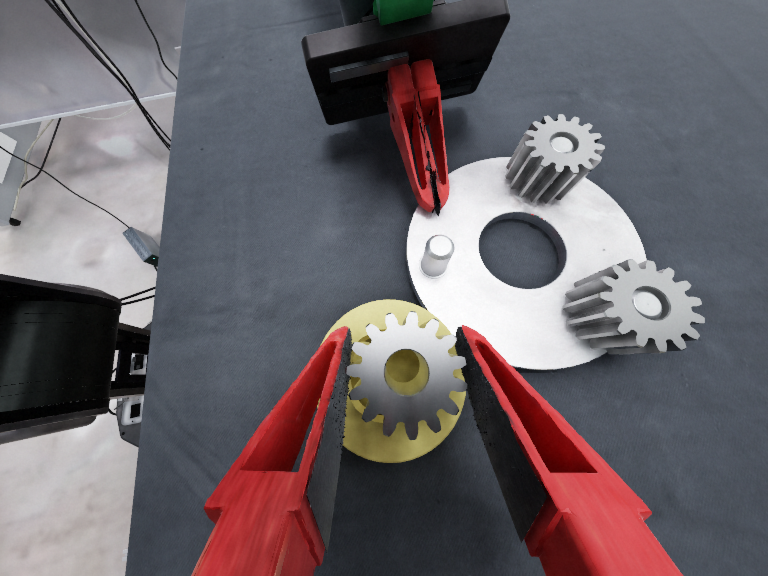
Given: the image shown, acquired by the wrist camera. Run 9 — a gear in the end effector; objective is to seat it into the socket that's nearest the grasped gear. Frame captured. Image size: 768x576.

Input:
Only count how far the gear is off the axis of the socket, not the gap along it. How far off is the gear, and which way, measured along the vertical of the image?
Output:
4.3 mm toward the top

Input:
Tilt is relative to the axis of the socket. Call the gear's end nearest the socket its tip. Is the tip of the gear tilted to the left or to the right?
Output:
The tip is tilted to the left.

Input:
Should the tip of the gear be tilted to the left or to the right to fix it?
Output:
The tip should be tilted to the right.

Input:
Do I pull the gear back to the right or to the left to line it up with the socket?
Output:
left

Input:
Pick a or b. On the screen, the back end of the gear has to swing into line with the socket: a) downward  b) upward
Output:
b

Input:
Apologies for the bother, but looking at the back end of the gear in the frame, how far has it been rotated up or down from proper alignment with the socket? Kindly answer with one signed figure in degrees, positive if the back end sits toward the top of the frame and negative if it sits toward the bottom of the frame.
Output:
-5°
